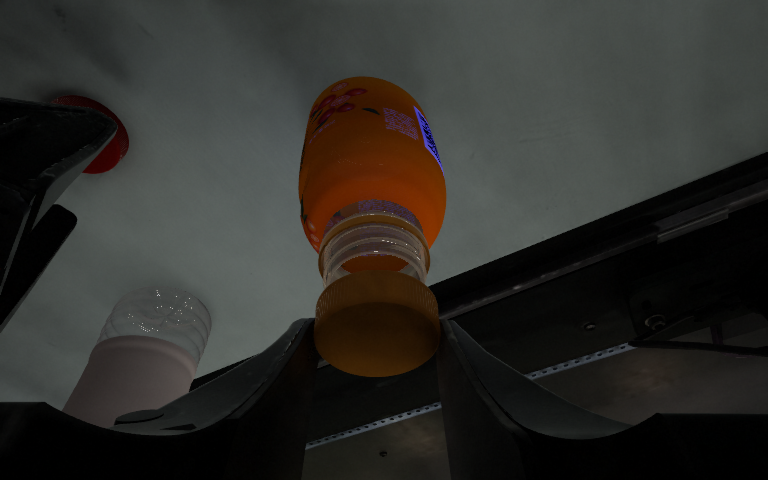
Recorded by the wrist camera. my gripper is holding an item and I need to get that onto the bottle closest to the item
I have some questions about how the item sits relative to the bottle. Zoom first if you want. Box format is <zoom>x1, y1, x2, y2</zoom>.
<zoom>280, 190, 480, 390</zoom>
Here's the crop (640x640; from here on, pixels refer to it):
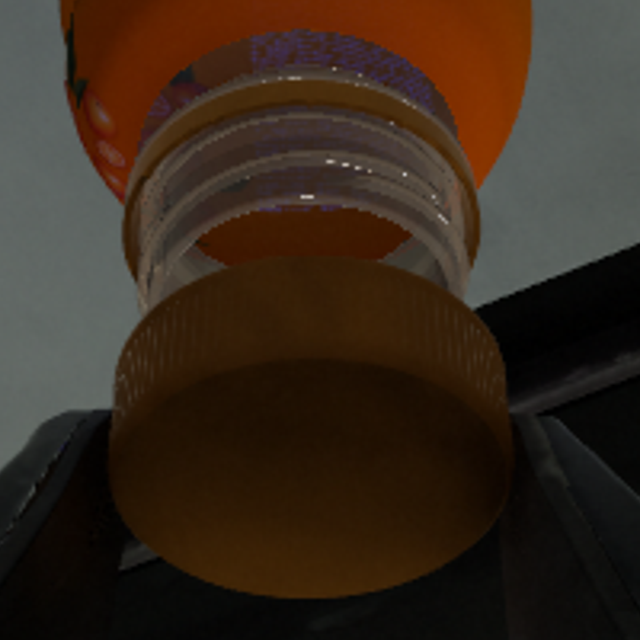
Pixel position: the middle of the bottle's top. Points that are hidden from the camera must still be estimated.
(305, 313)
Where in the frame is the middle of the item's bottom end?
(310, 393)
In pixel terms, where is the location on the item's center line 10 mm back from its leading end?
(311, 473)
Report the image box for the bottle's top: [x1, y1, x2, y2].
[146, 196, 463, 414]
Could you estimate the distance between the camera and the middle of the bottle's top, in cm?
14.7 cm
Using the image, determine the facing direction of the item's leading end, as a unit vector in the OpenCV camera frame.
[-0.02, -0.65, 0.76]
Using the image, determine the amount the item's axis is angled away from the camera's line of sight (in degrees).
49.7 deg
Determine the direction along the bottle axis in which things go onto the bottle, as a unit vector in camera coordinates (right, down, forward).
[-0.04, -0.65, 0.76]
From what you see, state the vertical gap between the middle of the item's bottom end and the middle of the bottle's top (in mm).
8.3 mm
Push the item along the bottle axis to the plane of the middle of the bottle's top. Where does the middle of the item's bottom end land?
(308, 333)
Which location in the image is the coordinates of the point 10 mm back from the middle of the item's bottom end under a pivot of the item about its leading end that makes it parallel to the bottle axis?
(313, 474)
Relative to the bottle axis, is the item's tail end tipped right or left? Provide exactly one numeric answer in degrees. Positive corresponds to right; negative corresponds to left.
-1.1
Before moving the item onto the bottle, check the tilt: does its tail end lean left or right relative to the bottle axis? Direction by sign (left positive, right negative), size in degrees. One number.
1.1
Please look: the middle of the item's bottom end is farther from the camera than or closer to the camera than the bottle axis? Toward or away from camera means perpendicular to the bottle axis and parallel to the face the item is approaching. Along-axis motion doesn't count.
Farther
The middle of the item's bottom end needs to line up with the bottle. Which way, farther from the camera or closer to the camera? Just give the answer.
Closer
